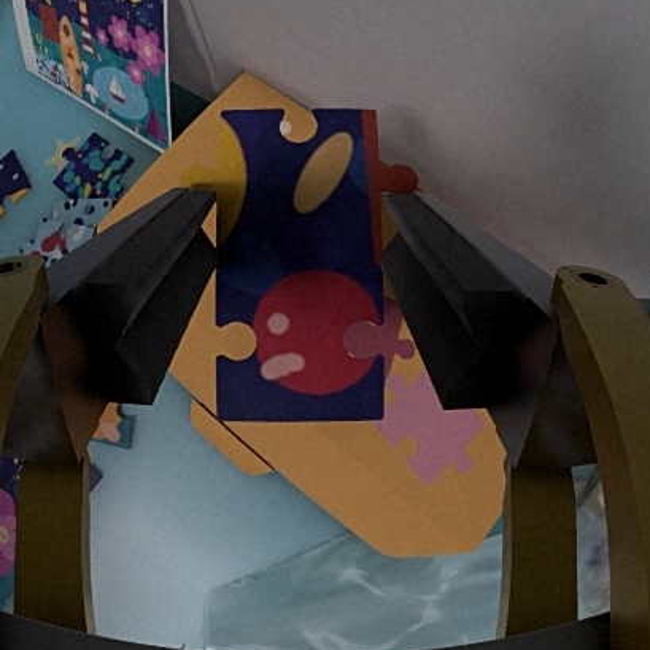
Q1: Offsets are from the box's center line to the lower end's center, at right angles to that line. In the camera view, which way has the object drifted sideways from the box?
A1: To the left
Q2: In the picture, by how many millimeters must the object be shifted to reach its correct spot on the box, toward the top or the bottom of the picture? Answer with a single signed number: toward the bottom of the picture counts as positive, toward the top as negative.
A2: -8 mm
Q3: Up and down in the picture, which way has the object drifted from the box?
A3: Down
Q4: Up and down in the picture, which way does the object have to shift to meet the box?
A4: Up
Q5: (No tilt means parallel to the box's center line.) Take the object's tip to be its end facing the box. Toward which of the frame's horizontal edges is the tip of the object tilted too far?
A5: Toward the top edge
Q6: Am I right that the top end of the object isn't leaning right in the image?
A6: No
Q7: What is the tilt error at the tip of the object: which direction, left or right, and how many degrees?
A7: Left, 4°
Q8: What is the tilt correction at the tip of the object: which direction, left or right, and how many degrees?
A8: Right, 4°
